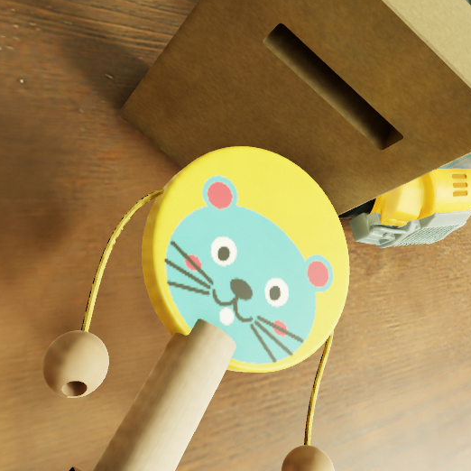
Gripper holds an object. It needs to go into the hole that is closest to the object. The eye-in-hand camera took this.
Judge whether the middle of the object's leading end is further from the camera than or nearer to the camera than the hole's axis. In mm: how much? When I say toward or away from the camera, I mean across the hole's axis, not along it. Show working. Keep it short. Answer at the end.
Leading end at x=296, y=174, hole at x=333, y=90
Gap along the axis ≈ 17.6 mm
Pushed straight in, it lands at x=319, y=130
Its miss has a component of 42.8 px further from the camera
Scale that way ≈ 2.82 px/mm
Offset = 42.8 / 2.82 = 15.2 mm
Answer: 15.2 mm further
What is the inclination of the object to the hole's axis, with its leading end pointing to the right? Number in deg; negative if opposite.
1
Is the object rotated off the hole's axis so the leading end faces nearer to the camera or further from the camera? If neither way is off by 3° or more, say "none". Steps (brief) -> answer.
If it were straight, the object would be seen about 50° from end-on
It's seen about 56° from end-on
Its back end leans 56 - 50 = 6° further from the camera, so its leading end points nearer to the camera
Answer: nearer
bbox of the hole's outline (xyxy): [261, 21, 405, 151]
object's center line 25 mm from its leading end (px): x=253, y=253
